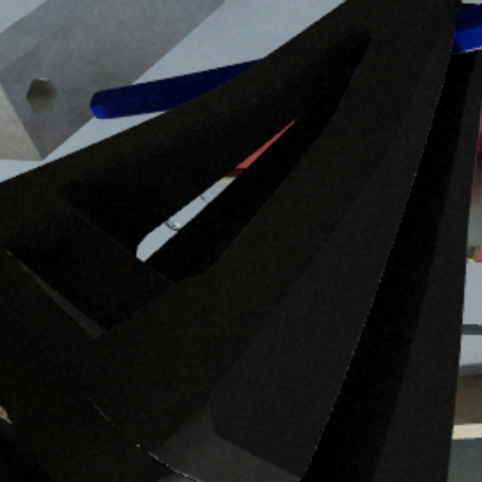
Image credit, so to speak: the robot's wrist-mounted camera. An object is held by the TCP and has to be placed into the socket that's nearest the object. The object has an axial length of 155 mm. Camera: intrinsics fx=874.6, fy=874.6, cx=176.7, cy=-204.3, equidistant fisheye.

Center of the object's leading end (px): (97, 106)
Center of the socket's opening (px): (42, 96)
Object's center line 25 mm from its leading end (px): (181, 92)
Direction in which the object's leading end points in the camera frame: [-0.68, 0.36, 0.64]
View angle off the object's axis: 39°
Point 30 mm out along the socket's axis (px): (141, 89)
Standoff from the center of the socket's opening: 7.1 mm
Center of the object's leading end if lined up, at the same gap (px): (63, 95)
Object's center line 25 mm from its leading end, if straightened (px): (184, 100)
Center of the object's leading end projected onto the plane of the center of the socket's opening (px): (76, 107)
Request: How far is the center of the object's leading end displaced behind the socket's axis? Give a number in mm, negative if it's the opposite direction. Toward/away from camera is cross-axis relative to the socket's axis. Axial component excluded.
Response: 8.7
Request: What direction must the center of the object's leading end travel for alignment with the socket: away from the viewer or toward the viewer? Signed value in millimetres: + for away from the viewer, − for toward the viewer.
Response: -8.7
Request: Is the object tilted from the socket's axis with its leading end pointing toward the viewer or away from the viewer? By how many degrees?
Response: 1° away
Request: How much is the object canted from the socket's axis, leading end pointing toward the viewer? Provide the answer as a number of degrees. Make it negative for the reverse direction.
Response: -1
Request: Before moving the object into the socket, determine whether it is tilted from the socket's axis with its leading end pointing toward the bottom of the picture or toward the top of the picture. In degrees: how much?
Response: 4° down
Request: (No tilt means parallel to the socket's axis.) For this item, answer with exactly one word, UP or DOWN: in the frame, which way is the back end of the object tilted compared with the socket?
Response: UP
